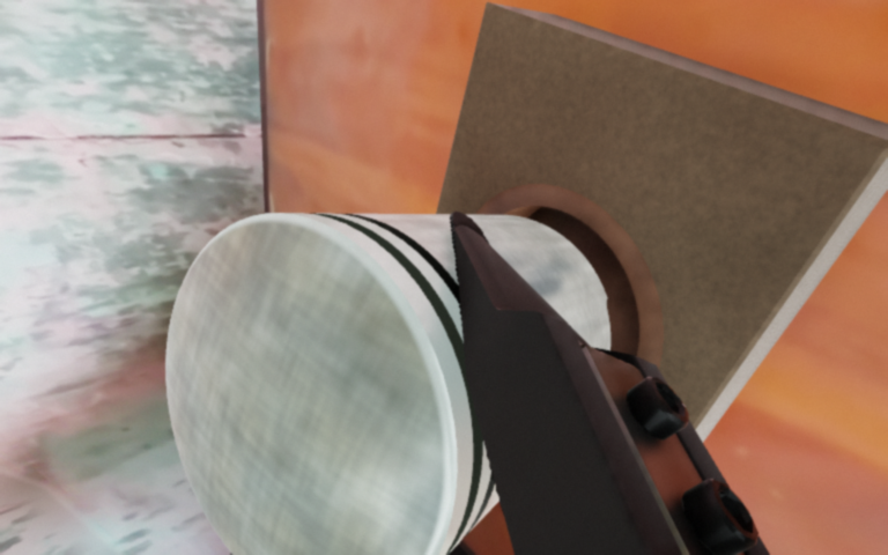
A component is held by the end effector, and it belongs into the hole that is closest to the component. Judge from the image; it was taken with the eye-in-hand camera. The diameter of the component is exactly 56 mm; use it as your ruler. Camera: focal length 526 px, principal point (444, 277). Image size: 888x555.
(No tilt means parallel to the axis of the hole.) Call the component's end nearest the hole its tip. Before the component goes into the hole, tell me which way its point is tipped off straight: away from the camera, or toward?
Away
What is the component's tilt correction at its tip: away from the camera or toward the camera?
The tip needs 18° toward the camera.
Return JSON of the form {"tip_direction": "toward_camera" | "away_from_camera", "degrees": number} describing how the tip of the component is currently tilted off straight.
{"tip_direction": "away_from_camera", "degrees": 18}
